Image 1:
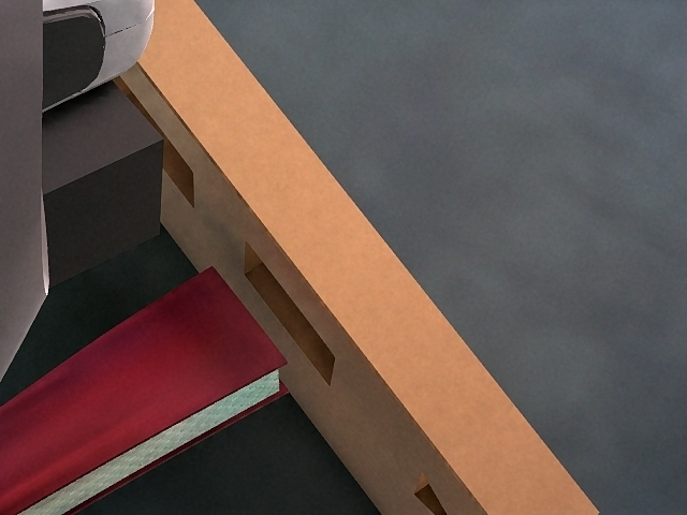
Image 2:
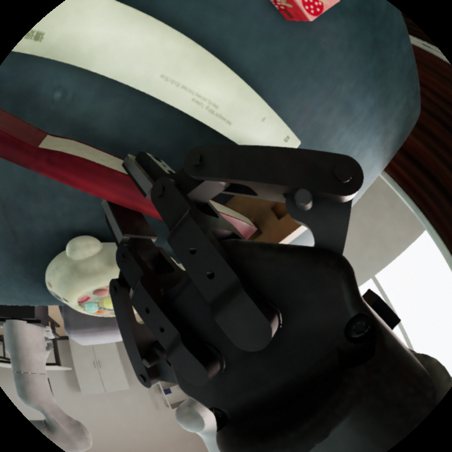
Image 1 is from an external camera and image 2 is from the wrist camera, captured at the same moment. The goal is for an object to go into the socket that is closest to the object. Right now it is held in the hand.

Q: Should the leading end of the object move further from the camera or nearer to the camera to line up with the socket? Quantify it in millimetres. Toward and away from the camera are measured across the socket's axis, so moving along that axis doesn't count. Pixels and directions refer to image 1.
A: 1.7 mm further

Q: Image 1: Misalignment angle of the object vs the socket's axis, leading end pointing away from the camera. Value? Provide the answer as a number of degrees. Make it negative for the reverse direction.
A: 1

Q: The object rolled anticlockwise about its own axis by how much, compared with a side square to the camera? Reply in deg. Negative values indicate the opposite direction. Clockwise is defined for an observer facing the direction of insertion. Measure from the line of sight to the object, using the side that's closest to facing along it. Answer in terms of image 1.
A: 23

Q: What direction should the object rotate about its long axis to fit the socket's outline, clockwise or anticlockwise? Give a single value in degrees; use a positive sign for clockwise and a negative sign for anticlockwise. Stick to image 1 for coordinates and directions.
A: 8

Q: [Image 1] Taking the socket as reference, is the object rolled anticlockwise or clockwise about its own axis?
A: Anticlockwise

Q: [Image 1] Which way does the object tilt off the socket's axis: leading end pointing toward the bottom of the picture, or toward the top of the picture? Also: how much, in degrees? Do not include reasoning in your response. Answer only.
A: 1° down

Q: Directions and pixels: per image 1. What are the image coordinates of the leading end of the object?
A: [251, 328]

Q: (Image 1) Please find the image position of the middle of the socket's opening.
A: [288, 314]

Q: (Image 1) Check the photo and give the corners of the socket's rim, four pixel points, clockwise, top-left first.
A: [245, 239], [335, 356], [329, 386], [243, 274]

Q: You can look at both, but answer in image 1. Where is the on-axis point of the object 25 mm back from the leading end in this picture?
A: [167, 382]

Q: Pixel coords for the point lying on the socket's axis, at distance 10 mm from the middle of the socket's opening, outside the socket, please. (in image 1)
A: [255, 335]

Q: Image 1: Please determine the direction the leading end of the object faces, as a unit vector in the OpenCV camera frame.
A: [0.80, -0.52, 0.29]

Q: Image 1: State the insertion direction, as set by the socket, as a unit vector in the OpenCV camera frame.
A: [0.80, -0.54, 0.27]

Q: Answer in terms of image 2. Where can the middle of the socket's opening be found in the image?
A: [245, 234]

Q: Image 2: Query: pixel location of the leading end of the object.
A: [243, 233]

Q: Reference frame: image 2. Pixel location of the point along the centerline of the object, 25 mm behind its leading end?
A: [231, 228]

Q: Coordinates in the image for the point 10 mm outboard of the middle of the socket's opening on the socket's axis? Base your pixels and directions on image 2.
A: [241, 232]

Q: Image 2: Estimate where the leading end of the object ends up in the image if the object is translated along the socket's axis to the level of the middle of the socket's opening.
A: [247, 235]

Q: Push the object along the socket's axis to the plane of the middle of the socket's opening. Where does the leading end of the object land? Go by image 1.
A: [284, 306]
